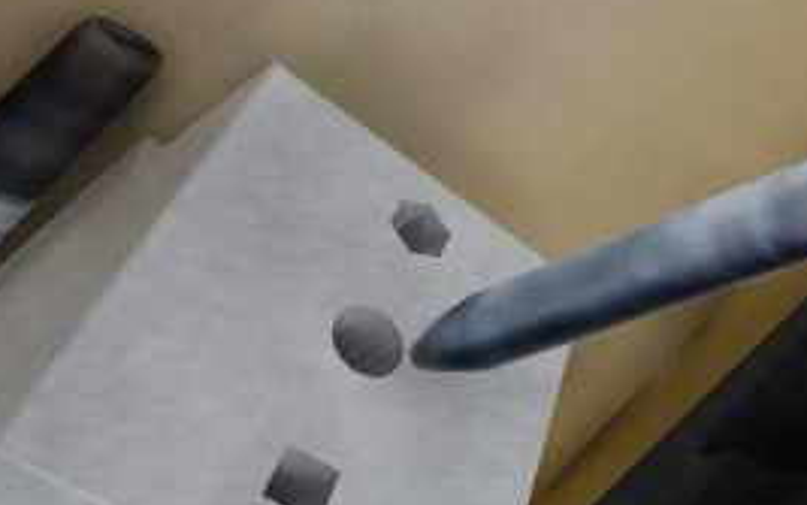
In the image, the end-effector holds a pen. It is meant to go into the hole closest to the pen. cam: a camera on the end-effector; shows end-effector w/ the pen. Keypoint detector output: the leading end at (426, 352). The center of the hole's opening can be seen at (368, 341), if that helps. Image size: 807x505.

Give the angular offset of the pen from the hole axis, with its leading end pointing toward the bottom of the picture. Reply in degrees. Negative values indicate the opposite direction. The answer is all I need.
-8

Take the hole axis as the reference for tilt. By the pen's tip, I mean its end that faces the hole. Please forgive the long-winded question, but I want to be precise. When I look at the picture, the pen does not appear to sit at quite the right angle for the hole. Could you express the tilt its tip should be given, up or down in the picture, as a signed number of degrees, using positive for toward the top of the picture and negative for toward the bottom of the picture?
-8°
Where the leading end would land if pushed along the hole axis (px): (391, 376)
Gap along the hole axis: 9.0 mm
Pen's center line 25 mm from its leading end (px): (511, 321)

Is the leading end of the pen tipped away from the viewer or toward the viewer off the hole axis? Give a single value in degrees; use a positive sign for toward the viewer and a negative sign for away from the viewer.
-18
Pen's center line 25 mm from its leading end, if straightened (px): (530, 283)

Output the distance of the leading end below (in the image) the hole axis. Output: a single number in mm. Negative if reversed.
+7.4
